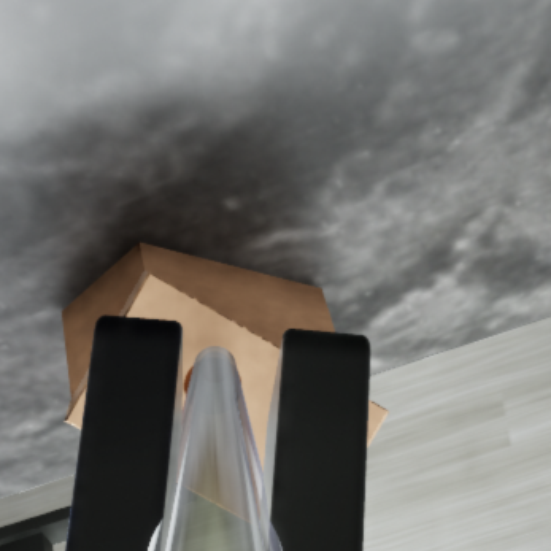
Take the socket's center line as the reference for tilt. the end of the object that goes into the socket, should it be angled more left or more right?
left
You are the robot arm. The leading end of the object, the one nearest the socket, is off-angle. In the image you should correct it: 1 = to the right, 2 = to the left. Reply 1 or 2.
2
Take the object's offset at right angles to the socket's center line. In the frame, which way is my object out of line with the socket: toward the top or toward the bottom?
top
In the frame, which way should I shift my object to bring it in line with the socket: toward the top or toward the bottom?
bottom
